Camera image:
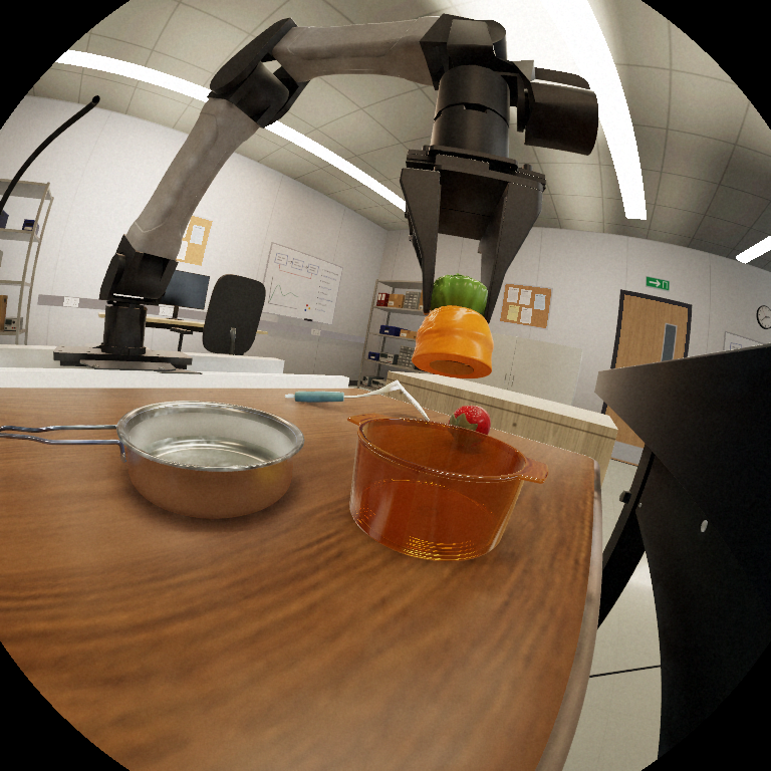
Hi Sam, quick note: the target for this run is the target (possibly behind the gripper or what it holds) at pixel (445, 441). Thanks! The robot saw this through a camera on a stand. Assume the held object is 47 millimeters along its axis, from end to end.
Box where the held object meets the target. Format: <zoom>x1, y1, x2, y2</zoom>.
<zoom>270, 160, 630, 520</zoom>
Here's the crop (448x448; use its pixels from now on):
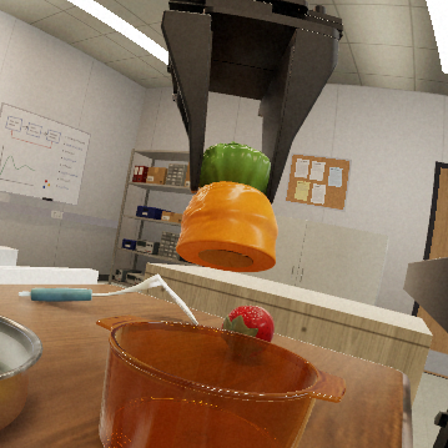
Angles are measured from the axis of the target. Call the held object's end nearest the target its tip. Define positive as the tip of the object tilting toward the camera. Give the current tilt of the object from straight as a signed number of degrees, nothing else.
18
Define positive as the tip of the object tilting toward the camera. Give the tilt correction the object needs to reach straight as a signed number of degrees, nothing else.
-18
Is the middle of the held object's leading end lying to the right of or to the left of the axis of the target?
Left
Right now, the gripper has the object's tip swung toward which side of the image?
Right
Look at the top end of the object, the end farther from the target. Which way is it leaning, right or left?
Left
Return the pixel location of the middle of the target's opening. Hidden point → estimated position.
(217, 350)
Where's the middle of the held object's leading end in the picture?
(225, 259)
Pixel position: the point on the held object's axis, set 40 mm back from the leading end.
(237, 165)
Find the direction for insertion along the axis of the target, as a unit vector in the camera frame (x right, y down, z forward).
[-0.18, 0.98, 0.13]
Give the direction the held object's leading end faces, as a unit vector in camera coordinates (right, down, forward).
[-0.19, 0.96, -0.19]
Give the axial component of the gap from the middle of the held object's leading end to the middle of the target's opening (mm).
34.5 mm
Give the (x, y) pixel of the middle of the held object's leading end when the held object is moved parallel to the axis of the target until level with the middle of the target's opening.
(206, 348)
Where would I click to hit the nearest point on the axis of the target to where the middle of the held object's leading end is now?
(236, 262)
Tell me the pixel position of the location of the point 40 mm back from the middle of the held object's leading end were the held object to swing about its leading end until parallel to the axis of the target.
(243, 155)
